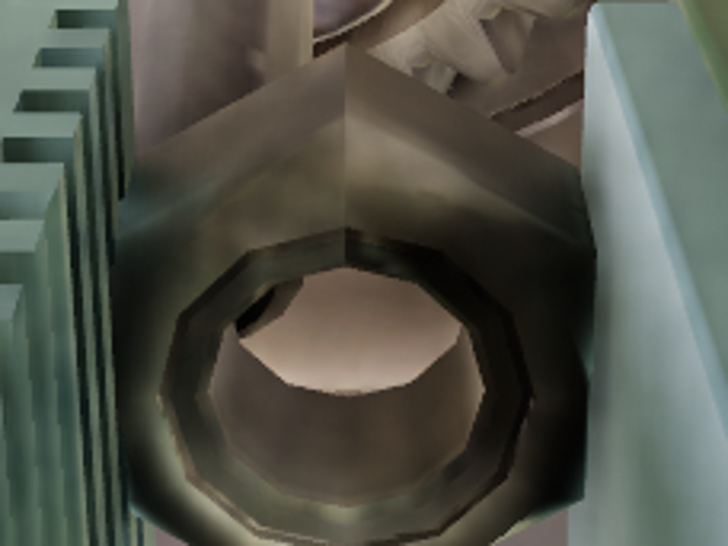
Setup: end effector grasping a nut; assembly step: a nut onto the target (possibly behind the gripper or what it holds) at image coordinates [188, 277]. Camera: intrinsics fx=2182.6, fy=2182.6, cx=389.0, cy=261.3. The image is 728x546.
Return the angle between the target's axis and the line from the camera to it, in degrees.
38
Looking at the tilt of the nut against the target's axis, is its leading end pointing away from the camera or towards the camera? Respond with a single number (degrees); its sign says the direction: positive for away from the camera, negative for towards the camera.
12
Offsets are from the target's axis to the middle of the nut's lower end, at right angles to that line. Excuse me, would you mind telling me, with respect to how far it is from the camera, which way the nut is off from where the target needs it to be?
Too near the camera
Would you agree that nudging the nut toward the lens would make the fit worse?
Yes
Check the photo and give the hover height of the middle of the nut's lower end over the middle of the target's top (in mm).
3
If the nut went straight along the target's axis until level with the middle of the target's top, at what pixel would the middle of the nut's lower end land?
(348,239)
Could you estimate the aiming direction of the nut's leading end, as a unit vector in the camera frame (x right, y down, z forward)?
[-0.01, -0.44, 0.90]
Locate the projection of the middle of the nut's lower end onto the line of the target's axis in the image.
(184,325)
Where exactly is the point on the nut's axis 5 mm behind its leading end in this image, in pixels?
(347,350)
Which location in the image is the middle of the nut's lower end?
(347,287)
